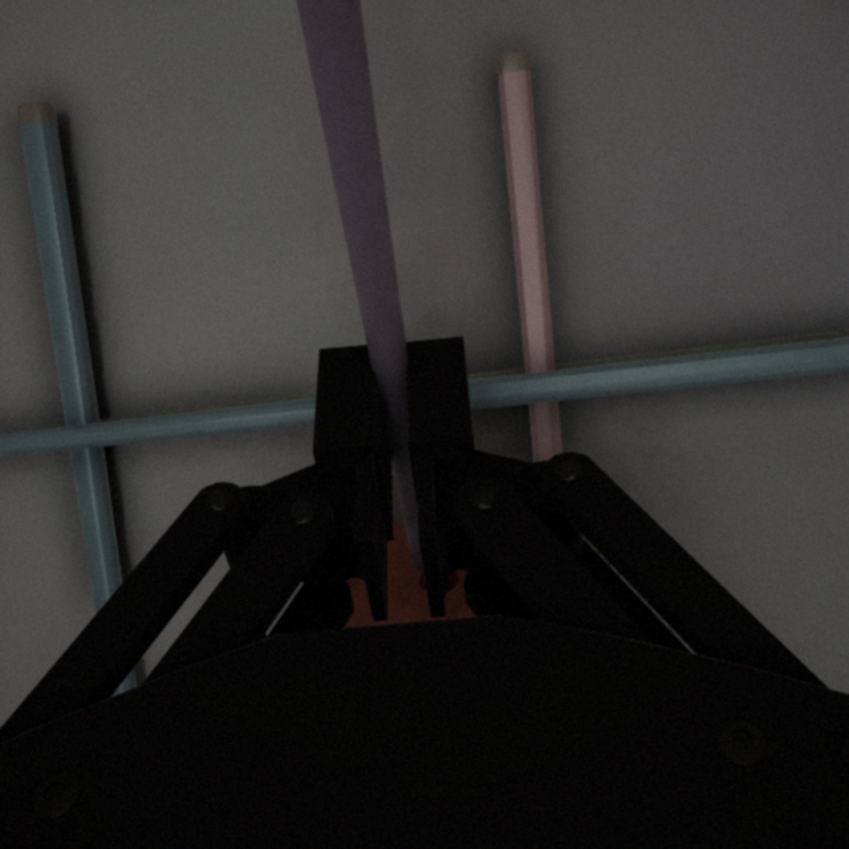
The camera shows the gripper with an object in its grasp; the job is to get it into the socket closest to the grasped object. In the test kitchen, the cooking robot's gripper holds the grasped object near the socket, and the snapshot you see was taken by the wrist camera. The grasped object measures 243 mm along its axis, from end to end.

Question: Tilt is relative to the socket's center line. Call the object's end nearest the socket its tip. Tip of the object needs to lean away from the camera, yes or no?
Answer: No

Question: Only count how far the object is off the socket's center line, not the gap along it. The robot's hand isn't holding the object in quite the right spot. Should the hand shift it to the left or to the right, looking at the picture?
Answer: It should shift it to the right.

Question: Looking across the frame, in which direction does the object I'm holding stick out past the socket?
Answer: To the left.

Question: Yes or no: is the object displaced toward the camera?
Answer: No
